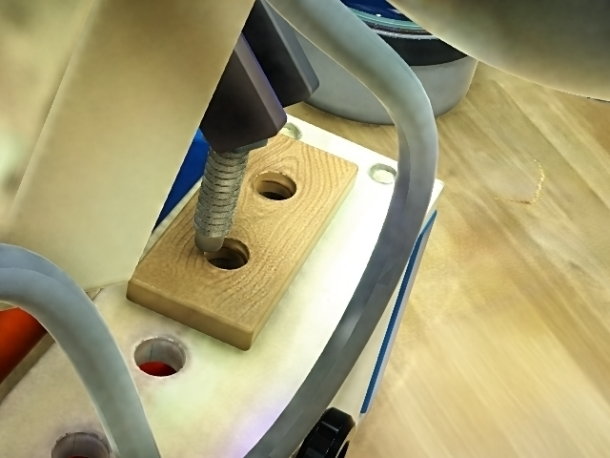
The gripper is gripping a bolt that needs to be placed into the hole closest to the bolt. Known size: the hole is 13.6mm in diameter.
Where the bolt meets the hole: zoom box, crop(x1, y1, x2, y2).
crop(110, 120, 270, 280)
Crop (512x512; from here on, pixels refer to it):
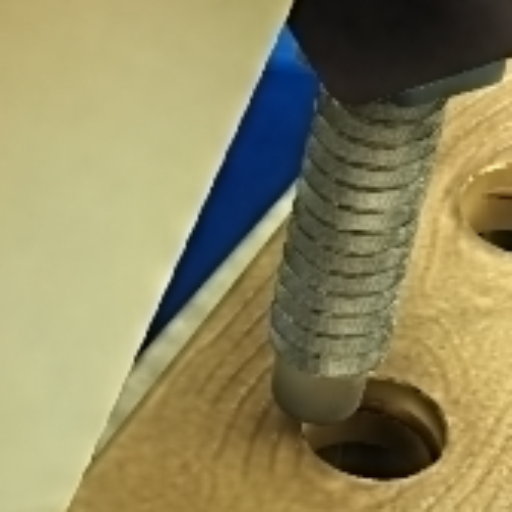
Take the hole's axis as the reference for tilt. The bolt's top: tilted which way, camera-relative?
Away from the camera.
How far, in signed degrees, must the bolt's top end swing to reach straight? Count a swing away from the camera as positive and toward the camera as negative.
-2°
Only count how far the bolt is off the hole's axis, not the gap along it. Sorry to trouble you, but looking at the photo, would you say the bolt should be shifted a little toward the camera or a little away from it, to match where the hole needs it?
away
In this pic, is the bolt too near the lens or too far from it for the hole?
Too near
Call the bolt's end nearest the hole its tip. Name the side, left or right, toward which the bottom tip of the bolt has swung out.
left
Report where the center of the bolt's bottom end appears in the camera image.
[314, 397]
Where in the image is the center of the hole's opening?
[374, 426]
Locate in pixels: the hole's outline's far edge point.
[382, 376]
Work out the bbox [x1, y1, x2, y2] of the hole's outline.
[301, 375, 446, 478]
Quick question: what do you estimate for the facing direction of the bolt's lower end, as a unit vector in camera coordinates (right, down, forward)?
[-0.22, 0.74, 0.63]
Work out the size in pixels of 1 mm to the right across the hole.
10.8
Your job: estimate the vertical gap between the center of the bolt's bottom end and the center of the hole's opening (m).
0.0029
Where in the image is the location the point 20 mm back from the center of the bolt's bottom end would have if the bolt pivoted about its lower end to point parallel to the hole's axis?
[342, 235]
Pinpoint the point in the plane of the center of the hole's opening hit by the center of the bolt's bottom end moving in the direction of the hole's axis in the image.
[310, 420]
